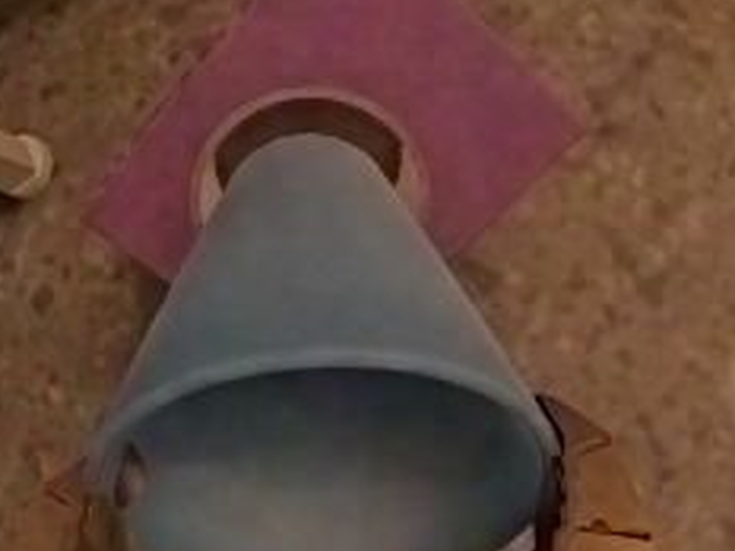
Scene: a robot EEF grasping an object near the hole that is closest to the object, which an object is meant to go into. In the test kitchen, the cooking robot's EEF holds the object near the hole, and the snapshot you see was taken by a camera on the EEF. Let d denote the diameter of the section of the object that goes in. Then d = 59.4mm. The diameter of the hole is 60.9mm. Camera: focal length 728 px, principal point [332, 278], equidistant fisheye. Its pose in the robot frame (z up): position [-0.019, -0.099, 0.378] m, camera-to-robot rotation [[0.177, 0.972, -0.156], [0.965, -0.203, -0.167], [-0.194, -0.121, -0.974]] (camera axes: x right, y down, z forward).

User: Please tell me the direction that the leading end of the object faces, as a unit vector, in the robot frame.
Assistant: [-0.78, -0.04, -0.63]
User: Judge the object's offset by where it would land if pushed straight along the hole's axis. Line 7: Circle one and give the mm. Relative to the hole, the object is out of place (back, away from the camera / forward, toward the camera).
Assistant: Forward, toward the camera, 5 mm
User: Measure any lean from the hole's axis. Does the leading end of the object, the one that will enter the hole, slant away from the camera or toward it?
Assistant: toward
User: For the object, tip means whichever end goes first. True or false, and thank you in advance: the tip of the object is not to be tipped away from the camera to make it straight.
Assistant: False
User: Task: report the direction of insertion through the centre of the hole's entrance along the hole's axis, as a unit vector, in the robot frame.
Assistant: [-0.61, -0.10, -0.78]
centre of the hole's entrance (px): [310, 204]
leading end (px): [307, 199]
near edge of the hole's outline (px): [305, 97]
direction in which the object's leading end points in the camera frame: [-0.05, -0.67, 0.74]
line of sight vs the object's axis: 36°
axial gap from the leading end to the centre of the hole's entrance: 7 mm
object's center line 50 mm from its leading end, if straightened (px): [311, 293]
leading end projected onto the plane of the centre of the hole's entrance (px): [306, 189]
